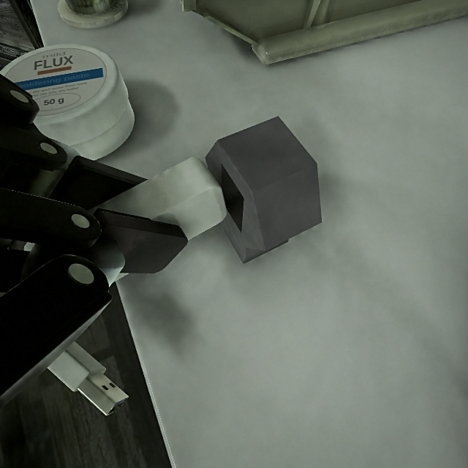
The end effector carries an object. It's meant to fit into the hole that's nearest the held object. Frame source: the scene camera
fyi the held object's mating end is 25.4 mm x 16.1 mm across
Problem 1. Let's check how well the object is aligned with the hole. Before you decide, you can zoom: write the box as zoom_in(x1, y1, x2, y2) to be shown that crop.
zoom_in(120, 50, 330, 260)
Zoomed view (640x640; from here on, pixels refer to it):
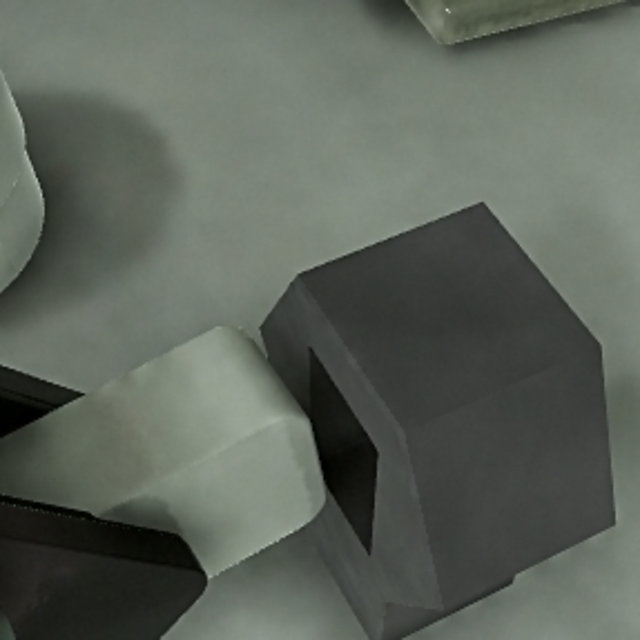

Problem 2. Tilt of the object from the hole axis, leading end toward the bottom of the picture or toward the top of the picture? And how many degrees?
up, 5°

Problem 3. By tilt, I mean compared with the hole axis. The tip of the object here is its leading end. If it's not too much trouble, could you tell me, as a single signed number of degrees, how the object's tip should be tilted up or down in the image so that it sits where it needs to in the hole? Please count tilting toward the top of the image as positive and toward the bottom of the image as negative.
-5°

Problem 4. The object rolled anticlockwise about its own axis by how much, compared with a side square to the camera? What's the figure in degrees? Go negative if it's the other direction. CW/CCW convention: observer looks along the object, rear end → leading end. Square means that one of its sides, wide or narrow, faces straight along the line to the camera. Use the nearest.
+35

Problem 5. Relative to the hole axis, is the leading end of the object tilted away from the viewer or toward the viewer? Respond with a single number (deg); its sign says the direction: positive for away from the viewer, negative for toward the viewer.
-4

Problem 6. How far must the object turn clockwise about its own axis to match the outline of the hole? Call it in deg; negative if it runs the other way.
+3

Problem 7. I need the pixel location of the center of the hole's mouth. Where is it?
(341, 458)

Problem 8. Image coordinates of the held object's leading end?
(290, 417)

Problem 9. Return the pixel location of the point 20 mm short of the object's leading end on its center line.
(150, 492)

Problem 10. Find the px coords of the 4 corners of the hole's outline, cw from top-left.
(308, 343), (379, 450), (370, 558), (312, 463)

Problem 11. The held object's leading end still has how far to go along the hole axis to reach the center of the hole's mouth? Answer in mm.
3.4 mm

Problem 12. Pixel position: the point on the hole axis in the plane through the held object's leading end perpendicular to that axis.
(317, 468)

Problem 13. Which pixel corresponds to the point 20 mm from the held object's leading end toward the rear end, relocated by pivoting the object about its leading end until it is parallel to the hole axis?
(145, 479)

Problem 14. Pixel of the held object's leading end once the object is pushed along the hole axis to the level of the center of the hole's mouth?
(314, 407)
